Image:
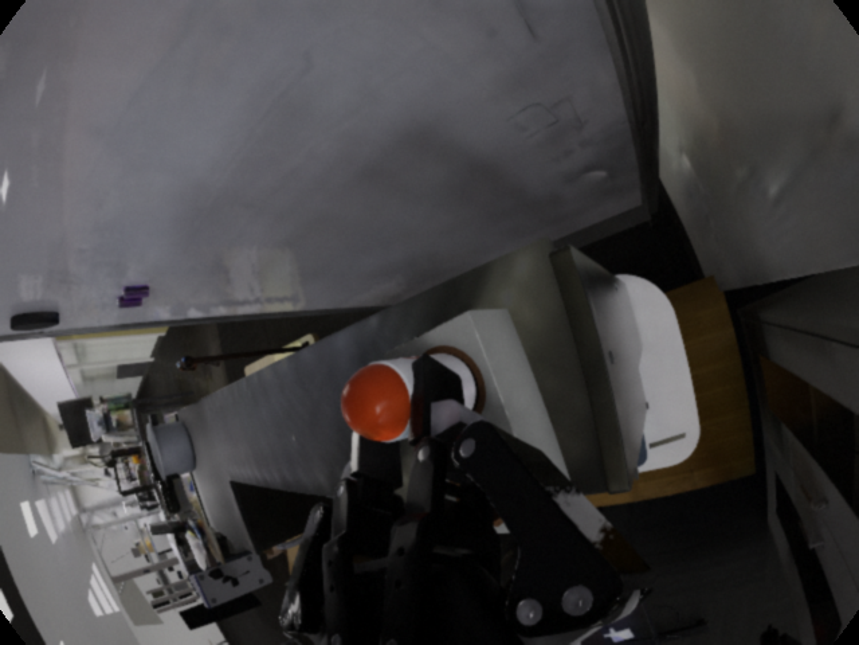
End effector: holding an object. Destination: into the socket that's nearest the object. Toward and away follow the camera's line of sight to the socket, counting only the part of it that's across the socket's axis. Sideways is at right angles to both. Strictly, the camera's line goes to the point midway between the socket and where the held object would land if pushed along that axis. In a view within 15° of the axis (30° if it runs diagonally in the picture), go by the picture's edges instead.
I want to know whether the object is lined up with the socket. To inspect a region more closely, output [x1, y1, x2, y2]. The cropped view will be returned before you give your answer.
[310, 260, 560, 510]
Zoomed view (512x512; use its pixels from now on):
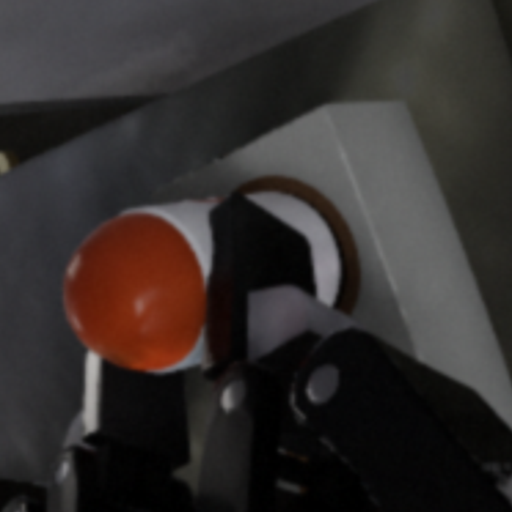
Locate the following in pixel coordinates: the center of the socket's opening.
(279, 265)
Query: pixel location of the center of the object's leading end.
(277, 265)
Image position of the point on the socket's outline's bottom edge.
(305, 335)
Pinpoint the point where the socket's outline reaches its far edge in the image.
(224, 285)
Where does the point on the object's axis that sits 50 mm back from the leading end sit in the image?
(129, 294)
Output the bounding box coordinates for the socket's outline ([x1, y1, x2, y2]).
[219, 191, 345, 337]
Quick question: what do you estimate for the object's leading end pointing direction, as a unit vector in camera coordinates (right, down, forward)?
[0.57, 0.05, 0.82]
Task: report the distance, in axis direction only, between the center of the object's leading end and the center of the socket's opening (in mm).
3 mm
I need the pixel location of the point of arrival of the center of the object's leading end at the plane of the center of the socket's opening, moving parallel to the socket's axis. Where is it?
(284, 263)
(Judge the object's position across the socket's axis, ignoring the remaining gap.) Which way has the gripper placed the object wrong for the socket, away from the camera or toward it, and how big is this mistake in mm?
Toward the camera, 2 mm.
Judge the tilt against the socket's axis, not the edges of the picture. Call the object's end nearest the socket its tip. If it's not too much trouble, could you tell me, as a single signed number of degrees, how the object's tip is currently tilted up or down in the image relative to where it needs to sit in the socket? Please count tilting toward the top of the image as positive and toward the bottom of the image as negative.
-5°
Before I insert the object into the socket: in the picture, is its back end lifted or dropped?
Lifted
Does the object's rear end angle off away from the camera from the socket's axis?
No
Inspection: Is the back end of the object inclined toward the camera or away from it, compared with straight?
The back end is inclined 3° toward the camera.
